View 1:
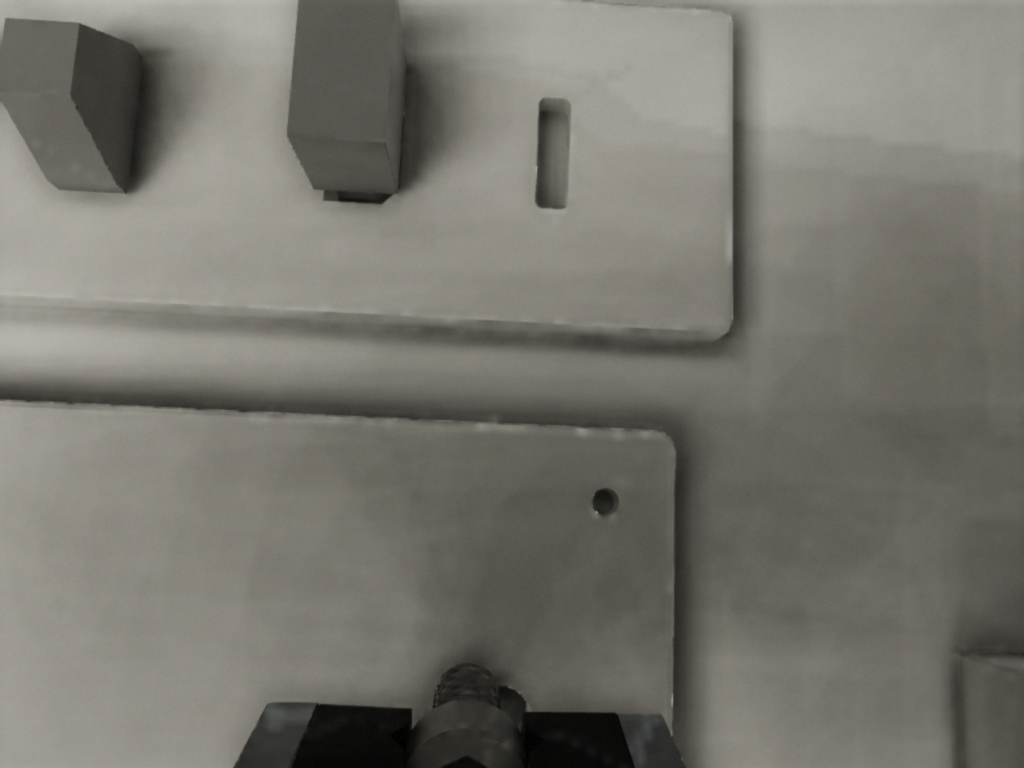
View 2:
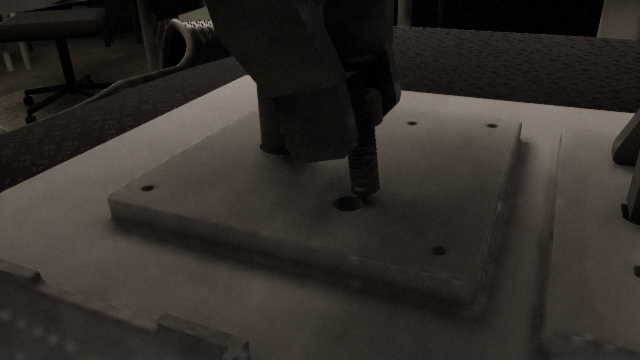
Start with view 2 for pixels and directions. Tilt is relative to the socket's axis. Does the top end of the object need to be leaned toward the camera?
Yes
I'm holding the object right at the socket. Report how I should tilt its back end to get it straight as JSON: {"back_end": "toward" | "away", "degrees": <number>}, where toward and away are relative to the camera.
{"back_end": "toward", "degrees": 2}
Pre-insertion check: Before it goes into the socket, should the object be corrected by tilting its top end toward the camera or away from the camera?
Its top end should be tilted 2° toward the camera.
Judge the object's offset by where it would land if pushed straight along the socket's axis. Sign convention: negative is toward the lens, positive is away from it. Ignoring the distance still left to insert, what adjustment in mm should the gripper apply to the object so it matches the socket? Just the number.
-2.8
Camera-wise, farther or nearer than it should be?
Farther
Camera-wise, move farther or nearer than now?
Nearer
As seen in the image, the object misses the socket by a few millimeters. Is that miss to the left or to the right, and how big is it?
To the right, 5.0 mm
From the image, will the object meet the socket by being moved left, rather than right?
Yes
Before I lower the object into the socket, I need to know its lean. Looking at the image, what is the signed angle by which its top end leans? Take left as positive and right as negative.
6°
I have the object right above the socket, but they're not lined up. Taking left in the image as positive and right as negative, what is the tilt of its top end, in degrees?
6°
